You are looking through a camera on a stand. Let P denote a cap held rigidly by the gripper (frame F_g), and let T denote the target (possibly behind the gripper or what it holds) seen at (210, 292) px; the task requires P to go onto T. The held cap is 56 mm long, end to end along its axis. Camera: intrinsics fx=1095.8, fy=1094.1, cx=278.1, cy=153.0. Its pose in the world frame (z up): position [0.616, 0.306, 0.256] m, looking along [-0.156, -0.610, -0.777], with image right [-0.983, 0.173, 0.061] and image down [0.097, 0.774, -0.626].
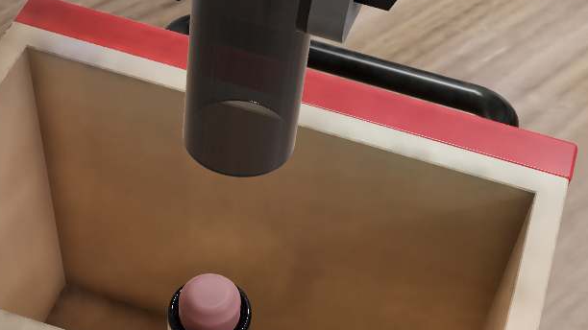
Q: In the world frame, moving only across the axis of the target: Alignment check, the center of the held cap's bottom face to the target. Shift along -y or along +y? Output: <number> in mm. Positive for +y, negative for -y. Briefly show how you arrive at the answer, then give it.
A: Move right ≈ -4.0 mm, along [-0.98, 0.17, 0.00]
Move farther from the camera ≈ -8.6 mm, along [-0.17, -0.98, 0.00]
y: -4.0 × 0.17 + -8.6 × -0.98 = 7.7 mm
=> 7.7
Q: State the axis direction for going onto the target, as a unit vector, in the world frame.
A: [0.00, 0.00, -1.00]
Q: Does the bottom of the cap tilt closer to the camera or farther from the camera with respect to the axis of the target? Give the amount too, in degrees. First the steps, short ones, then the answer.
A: Bottom at (238, 137)
20 mm back along its center line: (249, 42)
If it were straight, that would be at (243, 53)
The difference has a component of 11.3 px farther from the camera
At about 4.72 px/mm, that's 11.3 / 4.72 = 2.4 mm
Its top leans asin(2.4 / 20) = 7° that way, so its bottom points closer to the camera
=> Closer, 7°
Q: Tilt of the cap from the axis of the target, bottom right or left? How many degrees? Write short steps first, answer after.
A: Bottom at (238, 137)
20 mm back along its center line: (249, 42)
If it were straight, that would be at (243, 53)
The difference has a component of 5.5 px right
At about 6.58 px/mm, that's 5.5 / 6.58 = 0.8 mm
Its top leans asin(0.8 / 20) = 2° that way, so its bottom points left
=> Left, 2°
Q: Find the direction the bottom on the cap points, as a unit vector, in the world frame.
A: [0.06, 0.11, -0.99]
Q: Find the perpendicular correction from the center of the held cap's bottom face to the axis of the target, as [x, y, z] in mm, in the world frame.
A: [5.4, 7.8, 0.0]
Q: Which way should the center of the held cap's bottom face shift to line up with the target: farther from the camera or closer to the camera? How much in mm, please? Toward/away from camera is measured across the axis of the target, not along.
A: Closer, 8.6 mm
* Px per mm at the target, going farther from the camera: 4.6
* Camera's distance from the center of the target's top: 20.5 cm
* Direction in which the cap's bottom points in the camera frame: [-0.10, 0.71, 0.69]
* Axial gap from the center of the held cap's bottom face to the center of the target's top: 34.8 mm
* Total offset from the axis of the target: 9.5 mm
